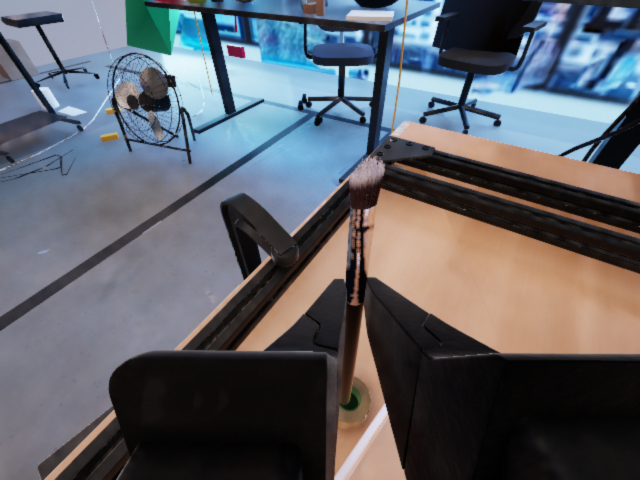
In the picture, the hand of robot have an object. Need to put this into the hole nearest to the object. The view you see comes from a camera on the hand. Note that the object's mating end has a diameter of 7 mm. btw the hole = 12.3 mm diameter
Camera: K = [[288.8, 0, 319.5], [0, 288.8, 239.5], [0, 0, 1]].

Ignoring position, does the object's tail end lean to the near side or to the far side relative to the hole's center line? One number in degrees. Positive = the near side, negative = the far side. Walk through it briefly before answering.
If it were straight, the object would be seen about 16° from end-on
It's seen about 24° from end-on
Its tail end leans 24 - 16 = 8° to the far side, so its leading end points to the near side
Answer: -8

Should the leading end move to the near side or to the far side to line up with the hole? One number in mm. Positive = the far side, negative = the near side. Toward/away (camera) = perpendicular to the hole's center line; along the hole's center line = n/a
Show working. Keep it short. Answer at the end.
Leading end at (343, 399), hole at (348, 397)
Gap along the axis ≈ 1.8 mm
Pushed straight in, it lands at (343, 400)
Its miss has a component of 3.9 px to the near side
Scale that way ≈ 1.92 px/mm
Offset = 3.9 / 1.92 = 2.0 mm
Answer: 2.0

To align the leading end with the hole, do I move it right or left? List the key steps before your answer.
Leading end at (343, 399), hole at (348, 397)
Gap along the axis ≈ 1.8 mm
Pushed straight in, it lands at (343, 400)
Its miss has a component of 4.6 px left
Scale that way ≈ 1.8 px/mm
Offset = 4.6 / 1.8 = 2.6 mm
Answer: Right

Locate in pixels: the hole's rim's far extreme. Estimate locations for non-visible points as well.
(350, 386)

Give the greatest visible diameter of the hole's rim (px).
24 px

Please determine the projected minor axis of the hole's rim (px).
21 px

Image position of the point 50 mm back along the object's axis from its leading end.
(349, 348)

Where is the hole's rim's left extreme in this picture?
(338, 395)

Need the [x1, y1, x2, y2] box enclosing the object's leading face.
[338, 393, 349, 405]

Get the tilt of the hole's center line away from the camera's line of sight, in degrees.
16 degrees

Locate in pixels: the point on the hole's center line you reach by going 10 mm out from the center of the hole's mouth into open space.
(349, 392)

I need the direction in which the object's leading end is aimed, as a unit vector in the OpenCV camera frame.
[0.00, 0.80, 0.61]
